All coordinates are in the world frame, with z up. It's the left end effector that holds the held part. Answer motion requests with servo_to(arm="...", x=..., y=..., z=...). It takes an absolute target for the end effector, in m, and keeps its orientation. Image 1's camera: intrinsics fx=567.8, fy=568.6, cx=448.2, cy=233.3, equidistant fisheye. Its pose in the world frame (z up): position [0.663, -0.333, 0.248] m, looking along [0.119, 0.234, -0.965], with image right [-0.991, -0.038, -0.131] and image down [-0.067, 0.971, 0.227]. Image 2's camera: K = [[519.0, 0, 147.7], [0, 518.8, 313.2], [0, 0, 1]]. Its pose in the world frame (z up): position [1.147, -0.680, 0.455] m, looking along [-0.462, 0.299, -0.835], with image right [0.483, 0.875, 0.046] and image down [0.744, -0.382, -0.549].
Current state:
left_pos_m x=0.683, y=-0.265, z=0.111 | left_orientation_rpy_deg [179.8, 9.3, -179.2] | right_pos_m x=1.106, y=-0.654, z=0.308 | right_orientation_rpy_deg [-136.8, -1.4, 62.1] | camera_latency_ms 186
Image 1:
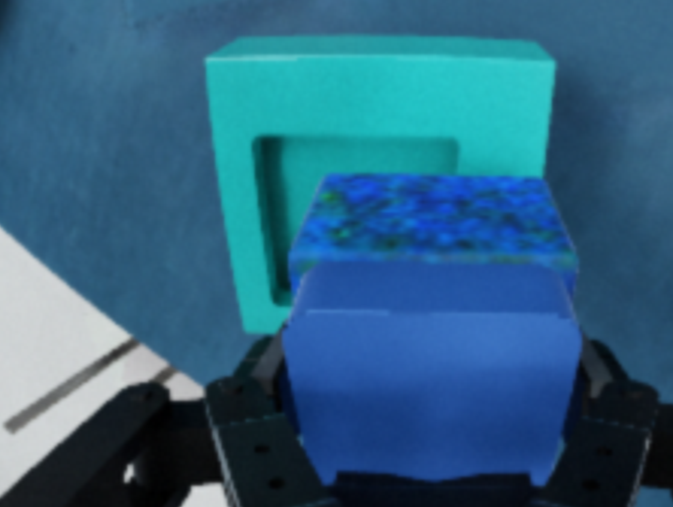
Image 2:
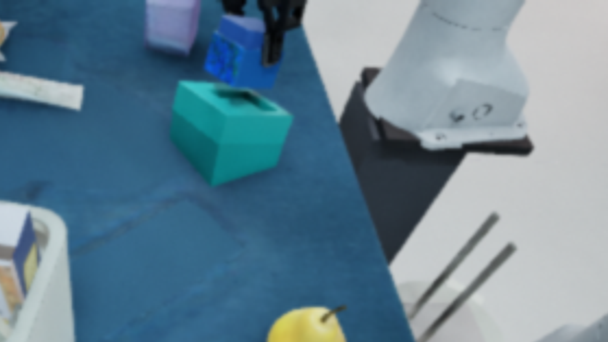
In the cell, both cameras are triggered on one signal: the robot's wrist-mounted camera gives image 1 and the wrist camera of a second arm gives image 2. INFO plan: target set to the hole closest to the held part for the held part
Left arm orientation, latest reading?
[179.8, 9.3, -179.2]
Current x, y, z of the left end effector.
x=0.683, y=-0.265, z=0.111
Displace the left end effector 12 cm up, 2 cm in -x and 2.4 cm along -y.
servo_to(arm="left", x=0.663, y=-0.289, z=0.231)
